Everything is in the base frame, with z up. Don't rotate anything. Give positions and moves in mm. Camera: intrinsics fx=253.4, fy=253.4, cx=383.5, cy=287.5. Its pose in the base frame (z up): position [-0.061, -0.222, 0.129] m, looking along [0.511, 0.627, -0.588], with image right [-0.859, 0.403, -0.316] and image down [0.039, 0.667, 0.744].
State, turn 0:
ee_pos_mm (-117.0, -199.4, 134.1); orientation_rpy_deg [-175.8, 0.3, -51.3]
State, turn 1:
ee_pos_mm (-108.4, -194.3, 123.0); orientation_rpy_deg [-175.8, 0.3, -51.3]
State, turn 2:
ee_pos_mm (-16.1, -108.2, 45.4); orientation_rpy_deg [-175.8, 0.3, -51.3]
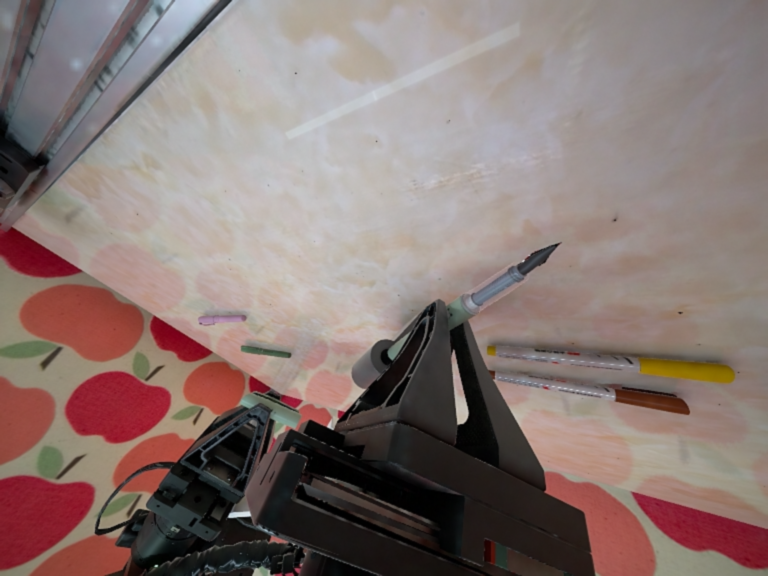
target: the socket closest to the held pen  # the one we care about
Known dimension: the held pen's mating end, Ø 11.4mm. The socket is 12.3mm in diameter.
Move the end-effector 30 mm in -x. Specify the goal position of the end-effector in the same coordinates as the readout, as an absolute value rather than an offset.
(-46.1, -108.2, 45.4)
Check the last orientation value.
[-175.8, 0.3, -51.3]
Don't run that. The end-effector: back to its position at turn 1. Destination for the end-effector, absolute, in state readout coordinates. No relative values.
(-108.4, -194.3, 123.0)
